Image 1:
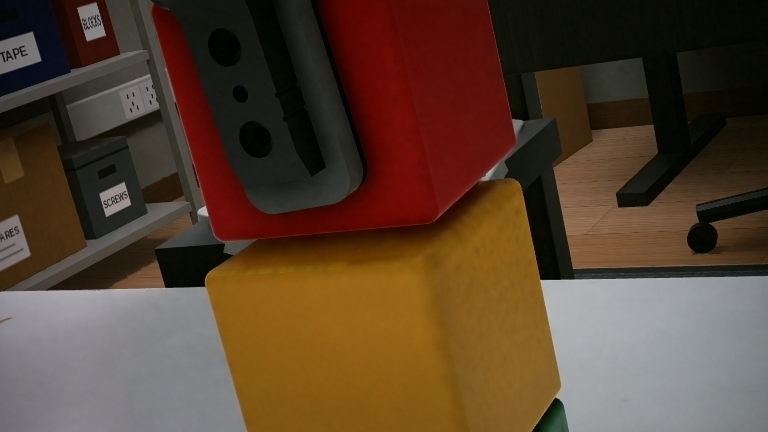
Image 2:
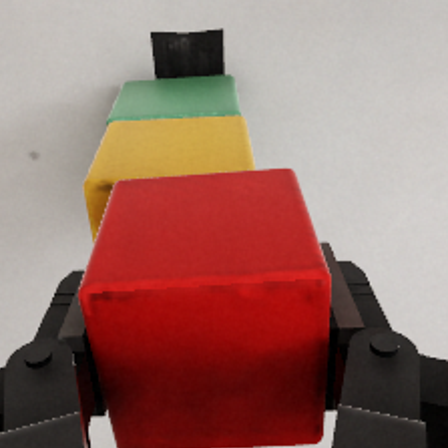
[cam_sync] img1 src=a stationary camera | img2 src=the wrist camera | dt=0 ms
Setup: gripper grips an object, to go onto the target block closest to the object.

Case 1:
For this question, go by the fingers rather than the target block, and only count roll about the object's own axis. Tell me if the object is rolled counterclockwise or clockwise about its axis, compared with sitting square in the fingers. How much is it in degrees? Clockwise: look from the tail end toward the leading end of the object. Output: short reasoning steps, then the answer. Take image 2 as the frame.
Across its leading end, its midline runs from (127, 252) to (294, 242)
Square in the fingers, that would run from (127, 250) to (293, 244)
So it's rolled about 2° counterclockwise
=> counterclockwise, 2 degrees

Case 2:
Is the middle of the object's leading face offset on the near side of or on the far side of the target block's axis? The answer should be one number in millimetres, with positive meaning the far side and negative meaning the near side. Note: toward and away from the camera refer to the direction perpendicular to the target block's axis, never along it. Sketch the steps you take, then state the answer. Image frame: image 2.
Image 2: leading end at (210, 247), target block at (175, 253)
Image 1: leading end at (372, 195), target block at (365, 222)
Let g be the gap along the axis, d the offset away from image 2's camera, and s the offset to the right in image 2
s ≈ 9.7 mm
In image 2 it looks -2.4 mm out along the axis: 0.57 g + 0.82 d - 0.05 s = -2.4
In image 1 it looks 4.9 mm out along the axis: 0.96 g - 0.16 d + 0.21 s = 4.9
Solving: g = 2.3 mm, d = -4.0 mm
=> -4.0

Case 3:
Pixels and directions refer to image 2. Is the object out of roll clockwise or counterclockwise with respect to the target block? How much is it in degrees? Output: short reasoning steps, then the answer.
Across its leading end, its midline runs from (127, 252) to (294, 242)
Matched to the target block, that would run from (127, 250) to (293, 244)
So it's rolled about 2° counterclockwise
=> counterclockwise, 2 degrees

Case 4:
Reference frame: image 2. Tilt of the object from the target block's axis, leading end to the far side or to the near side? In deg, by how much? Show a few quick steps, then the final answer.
Leading end at (210, 247)
30 mm back along its center line: (211, 320)
If it were straight, that would be at (211, 321)
The difference has a component of 0.4 px to the near side
At about 3.31 px/mm, that's 0.4 / 3.31 = 0.1 mm
Its tail end leans asin(0.1 / 30) = 0° that way
=> 0 degrees
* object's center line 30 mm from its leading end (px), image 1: (336, 48)
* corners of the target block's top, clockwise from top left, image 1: (198, 274), (321, 192), (520, 174), (423, 261)
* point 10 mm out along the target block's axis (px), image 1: (353, 172)
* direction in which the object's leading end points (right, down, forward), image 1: [0.23, 0.94, 0.26]
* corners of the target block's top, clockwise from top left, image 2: (81, 184), (257, 176), (257, 312), (106, 318)
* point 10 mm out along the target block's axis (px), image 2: (173, 274)
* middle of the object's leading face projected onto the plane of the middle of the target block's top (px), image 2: (210, 242)
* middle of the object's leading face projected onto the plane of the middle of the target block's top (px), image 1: (374, 206)
